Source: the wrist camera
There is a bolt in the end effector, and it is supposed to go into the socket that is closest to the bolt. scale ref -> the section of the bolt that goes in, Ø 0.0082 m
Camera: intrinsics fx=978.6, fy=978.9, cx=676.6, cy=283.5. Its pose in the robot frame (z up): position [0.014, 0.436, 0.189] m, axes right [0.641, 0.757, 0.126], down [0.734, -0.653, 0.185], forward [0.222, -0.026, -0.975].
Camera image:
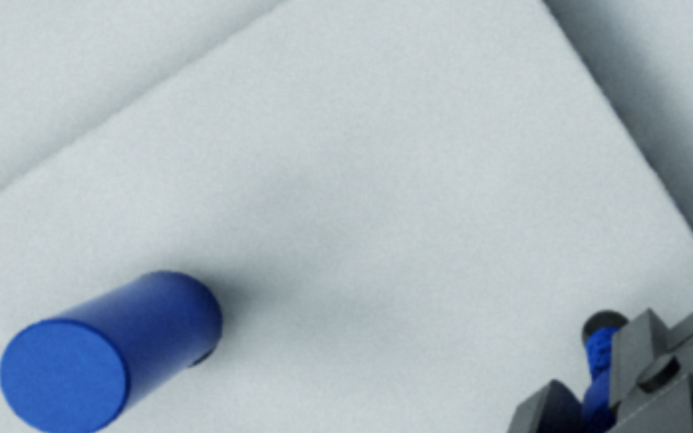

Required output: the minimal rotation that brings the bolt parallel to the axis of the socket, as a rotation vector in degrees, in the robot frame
[-5, -10, 0]
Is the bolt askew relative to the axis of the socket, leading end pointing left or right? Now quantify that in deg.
Can't tell exactly from this view: probably between 16.0° left and 19.0° right. A closer look or another angle would help.
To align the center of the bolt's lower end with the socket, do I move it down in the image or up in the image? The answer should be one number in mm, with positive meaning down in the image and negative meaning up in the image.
0
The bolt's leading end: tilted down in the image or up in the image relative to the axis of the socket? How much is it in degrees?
Unclear from this view: somewhere between 30.0° up and 6.0° down. I'd look again from closer, or from another side.
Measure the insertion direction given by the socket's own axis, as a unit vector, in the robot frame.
[0.00, 0.00, -1.00]
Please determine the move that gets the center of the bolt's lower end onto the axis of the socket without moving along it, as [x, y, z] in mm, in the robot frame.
[-0.3, 0.4, 0.0]
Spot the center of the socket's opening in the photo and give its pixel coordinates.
(607, 335)
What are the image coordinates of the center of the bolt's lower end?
(609, 347)
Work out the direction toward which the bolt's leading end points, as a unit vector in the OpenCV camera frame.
[-0.17, -0.37, 0.91]
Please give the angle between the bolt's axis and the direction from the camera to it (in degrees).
26.0
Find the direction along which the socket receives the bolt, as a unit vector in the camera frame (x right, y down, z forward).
[-0.13, -0.18, 0.97]
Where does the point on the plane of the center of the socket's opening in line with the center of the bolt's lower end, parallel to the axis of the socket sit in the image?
(607, 338)
